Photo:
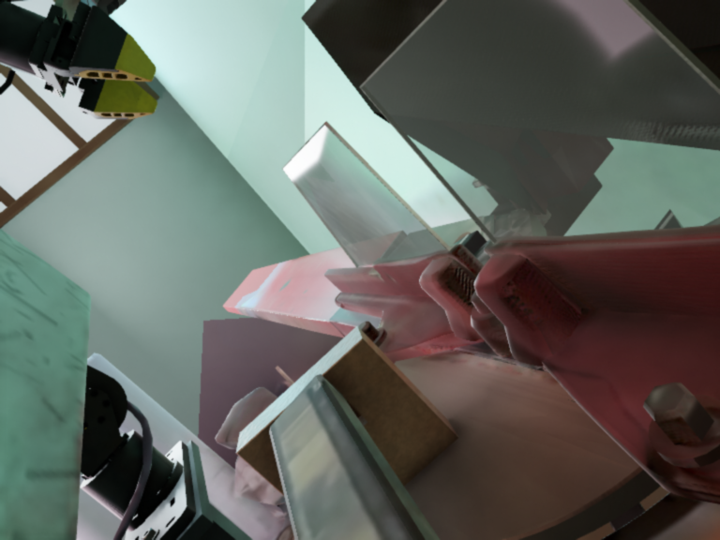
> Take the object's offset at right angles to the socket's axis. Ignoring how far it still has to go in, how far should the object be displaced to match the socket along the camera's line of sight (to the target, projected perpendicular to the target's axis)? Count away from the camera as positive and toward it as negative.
+15.6 mm
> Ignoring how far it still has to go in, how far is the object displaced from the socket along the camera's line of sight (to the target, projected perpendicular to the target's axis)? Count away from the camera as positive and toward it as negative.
-15.6 mm
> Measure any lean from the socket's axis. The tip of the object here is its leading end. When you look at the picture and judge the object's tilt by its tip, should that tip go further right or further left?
The tip should go further right.
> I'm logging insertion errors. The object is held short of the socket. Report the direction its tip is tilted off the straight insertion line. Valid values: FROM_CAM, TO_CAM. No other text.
FROM_CAM
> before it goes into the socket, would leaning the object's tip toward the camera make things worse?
no
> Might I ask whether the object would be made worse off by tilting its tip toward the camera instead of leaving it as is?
No
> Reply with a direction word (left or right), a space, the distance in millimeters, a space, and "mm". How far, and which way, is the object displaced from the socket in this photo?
left 7.5 mm
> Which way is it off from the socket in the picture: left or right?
Left
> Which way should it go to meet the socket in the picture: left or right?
Right
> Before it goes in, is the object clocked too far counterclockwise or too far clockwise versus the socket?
counterclockwise
